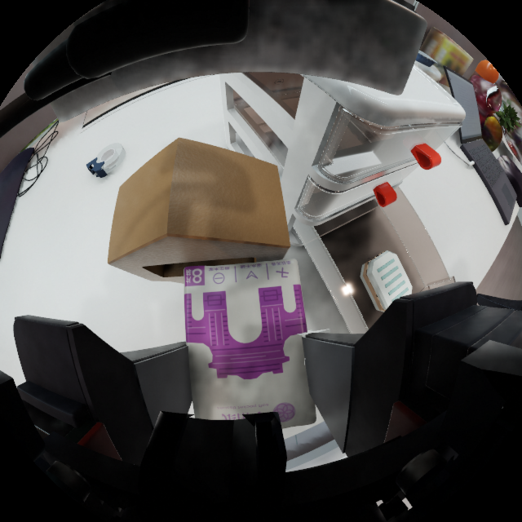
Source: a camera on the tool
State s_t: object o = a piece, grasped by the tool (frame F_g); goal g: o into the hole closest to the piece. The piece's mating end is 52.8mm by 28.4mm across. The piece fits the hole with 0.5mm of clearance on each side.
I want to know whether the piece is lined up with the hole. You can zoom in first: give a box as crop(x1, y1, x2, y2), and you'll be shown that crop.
crop(100, 170, 400, 470)
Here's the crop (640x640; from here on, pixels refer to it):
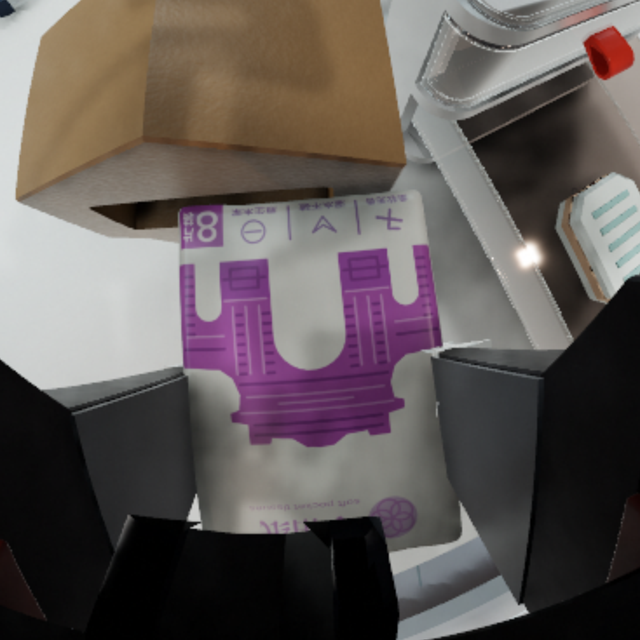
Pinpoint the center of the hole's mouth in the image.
[216, 211]
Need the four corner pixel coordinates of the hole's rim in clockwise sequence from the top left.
[82, 206], [335, 184], [331, 214], [134, 230]
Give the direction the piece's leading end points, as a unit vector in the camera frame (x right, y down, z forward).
[-0.10, -0.94, 0.33]
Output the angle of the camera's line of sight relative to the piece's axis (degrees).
73 degrees
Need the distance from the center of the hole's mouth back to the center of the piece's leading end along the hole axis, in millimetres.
1.5 mm
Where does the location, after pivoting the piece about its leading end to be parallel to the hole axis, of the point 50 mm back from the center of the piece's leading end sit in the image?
[321, 427]
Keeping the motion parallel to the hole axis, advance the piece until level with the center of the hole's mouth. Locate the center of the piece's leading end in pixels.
[300, 207]
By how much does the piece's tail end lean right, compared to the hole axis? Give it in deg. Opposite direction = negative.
-1
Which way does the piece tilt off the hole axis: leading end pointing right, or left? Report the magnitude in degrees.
Right, 1 degree
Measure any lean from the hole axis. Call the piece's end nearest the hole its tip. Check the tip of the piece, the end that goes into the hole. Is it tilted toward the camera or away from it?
Away from it
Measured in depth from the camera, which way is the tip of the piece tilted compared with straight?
Away from the camera
